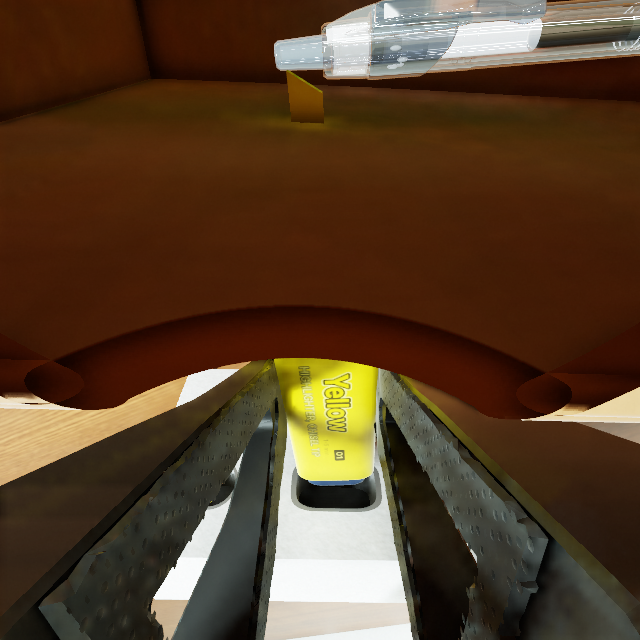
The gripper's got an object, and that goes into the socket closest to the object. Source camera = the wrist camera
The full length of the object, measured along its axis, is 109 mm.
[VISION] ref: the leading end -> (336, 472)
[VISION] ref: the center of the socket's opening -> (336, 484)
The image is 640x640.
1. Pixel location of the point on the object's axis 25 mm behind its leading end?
(332, 427)
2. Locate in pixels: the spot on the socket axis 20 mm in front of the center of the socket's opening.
(338, 451)
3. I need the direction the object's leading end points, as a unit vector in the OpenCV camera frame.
[0.07, 0.78, 0.62]
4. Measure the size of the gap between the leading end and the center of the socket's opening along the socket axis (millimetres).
2 mm
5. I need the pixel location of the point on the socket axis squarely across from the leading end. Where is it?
(336, 482)
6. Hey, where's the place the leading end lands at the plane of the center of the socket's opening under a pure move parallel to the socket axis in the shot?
(335, 475)
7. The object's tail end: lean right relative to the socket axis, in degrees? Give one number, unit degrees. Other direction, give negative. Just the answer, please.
-4.4
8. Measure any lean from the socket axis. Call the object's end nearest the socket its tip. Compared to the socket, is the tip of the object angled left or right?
Right.
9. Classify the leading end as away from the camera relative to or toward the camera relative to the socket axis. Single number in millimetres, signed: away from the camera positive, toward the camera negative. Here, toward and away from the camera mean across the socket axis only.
3
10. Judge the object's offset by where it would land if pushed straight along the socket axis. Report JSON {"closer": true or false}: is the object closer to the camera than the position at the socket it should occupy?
{"closer": false}
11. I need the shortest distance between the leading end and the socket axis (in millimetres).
3 mm
